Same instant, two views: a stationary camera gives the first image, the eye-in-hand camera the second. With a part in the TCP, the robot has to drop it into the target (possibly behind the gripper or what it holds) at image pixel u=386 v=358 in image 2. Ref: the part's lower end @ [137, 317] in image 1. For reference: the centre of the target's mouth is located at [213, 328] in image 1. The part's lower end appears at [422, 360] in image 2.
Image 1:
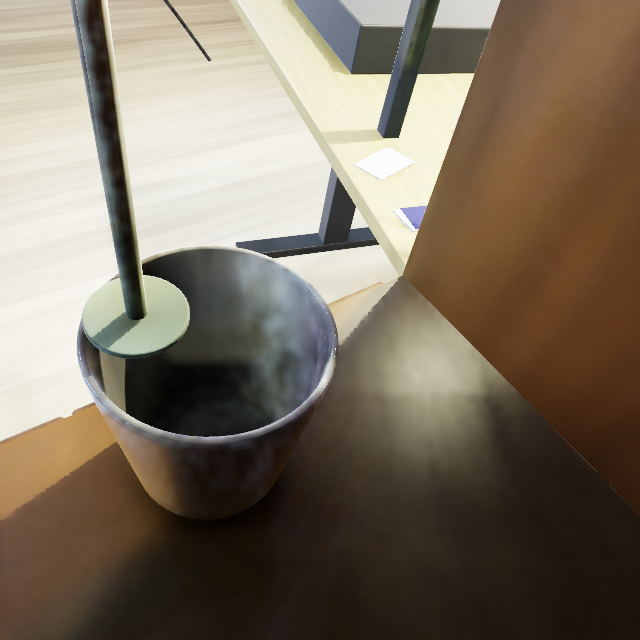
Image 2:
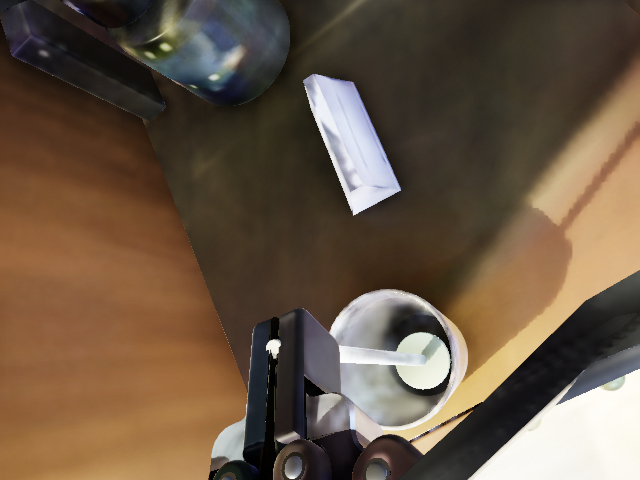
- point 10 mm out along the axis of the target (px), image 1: [214, 303]
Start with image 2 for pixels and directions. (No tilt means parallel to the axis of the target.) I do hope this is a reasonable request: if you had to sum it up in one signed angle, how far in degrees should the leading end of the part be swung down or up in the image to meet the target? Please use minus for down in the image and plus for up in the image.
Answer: +3°
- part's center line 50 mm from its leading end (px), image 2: [386, 357]
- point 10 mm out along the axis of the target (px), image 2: [379, 358]
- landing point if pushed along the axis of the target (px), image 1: [138, 325]
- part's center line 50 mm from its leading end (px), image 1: [110, 149]
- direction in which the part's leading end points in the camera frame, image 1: [-0.16, 0.61, 0.77]
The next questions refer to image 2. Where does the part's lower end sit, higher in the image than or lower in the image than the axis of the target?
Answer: lower
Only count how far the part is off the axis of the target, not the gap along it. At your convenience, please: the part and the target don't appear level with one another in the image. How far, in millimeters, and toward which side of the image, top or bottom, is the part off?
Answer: Toward the bottom, 2.8 mm
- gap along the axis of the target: 3.4 mm
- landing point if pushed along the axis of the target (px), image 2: [424, 360]
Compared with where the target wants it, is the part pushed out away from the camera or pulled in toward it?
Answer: Pulled in
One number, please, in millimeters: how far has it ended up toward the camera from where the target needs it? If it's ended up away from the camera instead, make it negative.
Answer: +18.8 mm
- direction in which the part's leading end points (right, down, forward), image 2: [0.45, 0.21, 0.87]
